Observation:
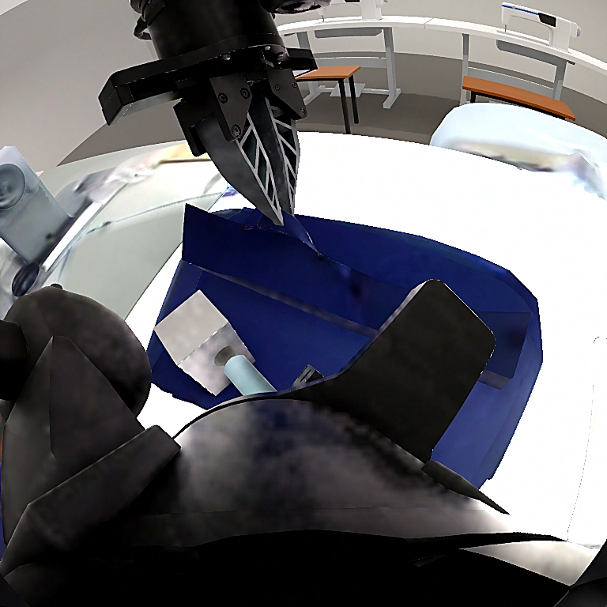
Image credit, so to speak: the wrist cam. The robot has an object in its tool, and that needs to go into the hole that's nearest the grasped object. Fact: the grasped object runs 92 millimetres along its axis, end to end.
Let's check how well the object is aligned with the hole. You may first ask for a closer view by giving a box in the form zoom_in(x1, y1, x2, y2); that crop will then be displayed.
zoom_in(180, 300, 280, 400)
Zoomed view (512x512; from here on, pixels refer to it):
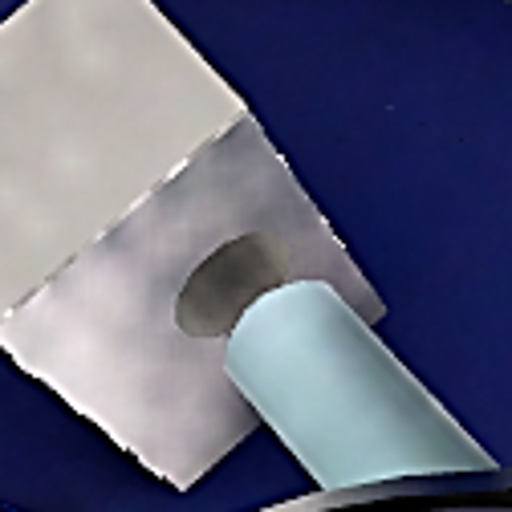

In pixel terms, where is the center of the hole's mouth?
(233, 286)

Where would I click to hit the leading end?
(271, 320)

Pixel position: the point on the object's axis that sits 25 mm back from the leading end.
(383, 450)

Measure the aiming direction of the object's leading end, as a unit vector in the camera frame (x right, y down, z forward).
[-0.66, -0.53, 0.53]

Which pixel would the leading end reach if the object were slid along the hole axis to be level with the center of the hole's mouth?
(232, 275)

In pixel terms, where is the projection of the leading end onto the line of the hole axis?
(272, 331)

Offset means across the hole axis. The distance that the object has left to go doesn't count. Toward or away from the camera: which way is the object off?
Toward the camera
